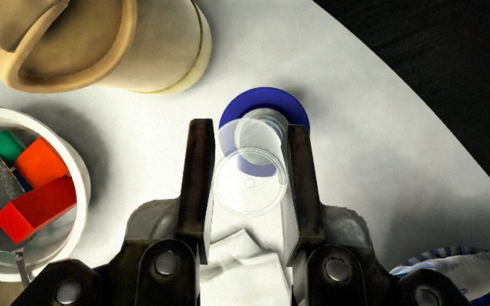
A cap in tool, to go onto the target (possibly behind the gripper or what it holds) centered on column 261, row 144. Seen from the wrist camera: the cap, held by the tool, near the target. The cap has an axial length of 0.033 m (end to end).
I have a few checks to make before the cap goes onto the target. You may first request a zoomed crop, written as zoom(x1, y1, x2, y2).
zoom(200, 90, 330, 220)
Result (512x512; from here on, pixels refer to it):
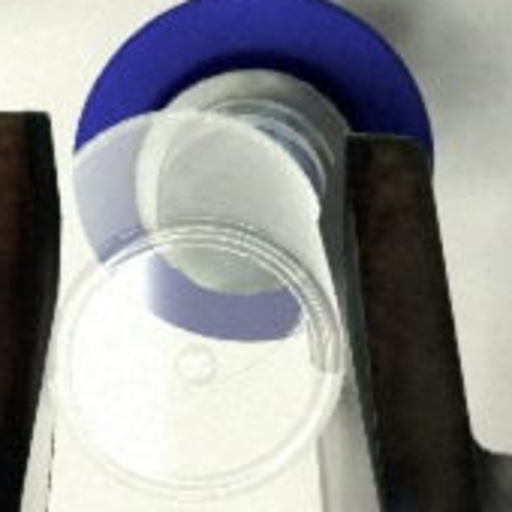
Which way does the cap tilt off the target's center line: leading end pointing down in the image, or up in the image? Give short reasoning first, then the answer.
Leading end at (181, 254)
30 mm back along its center line: (194, 353)
If it were straight, that would be at (152, 316)
The difference has a component of 36.5 px down in the image
At about 13.76 px/mm, that's 36.5 / 13.76 = 2.7 mm
Its tail end leans asin(2.7 / 30) = 5° that way, so its leading end points up in the image
So: Up
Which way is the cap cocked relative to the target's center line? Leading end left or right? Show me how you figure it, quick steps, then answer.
Leading end at (181, 254)
30 mm back along its center line: (194, 353)
If it were straight, that would be at (152, 316)
The difference has a component of 41.6 px right
At about 14.0 px/mm, that's 41.6 / 14.0 = 3.0 mm
Its tail end leans asin(3.0 / 30) = 6° that way, so its leading end points left
So: Left
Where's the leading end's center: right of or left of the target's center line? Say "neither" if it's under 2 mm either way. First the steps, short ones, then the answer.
Leading end at (181, 254), target at (241, 212)
Gap along the axis ≈ 10.0 mm
Pushed straight on, it lands at (188, 239)
Its miss has a component of 53.3 px left
Scale that way ≈ 9.89 px/mm
Offset = 53.3 / 9.89 = 5.4 mm
So: Left
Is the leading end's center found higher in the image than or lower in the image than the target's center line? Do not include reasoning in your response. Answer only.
Lower
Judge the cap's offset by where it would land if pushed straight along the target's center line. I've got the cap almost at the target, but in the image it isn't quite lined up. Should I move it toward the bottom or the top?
top
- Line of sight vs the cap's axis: 14 degrees
